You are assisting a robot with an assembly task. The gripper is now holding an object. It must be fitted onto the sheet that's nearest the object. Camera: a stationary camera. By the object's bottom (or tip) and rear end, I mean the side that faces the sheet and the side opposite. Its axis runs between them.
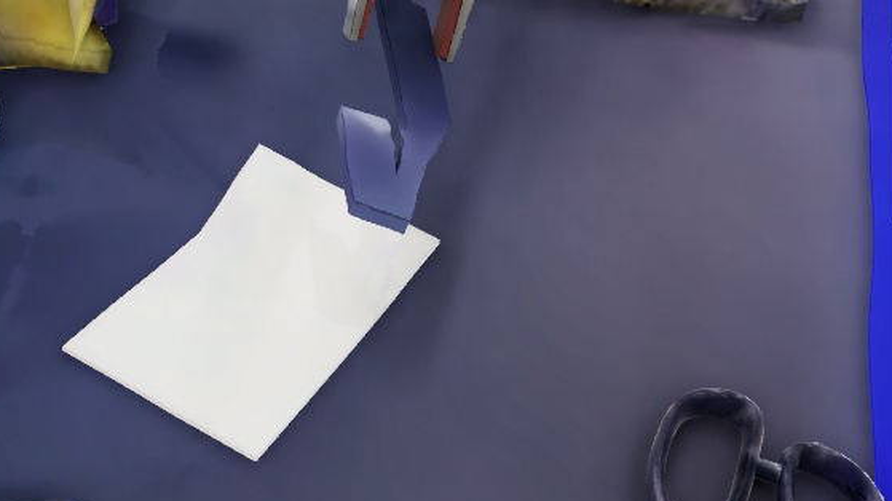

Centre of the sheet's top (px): [260, 282]
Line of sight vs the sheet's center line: 47°
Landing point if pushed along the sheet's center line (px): [374, 278]
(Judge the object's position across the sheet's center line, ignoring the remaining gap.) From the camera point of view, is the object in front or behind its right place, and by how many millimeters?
Behind, 9 mm
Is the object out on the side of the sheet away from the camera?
Yes
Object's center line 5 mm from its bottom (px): [399, 99]
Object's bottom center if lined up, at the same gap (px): [267, 113]
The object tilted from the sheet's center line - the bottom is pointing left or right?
Left
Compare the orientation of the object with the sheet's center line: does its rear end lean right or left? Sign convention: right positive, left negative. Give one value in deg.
13
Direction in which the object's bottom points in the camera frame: [-0.27, 0.67, 0.70]
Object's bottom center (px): [395, 109]
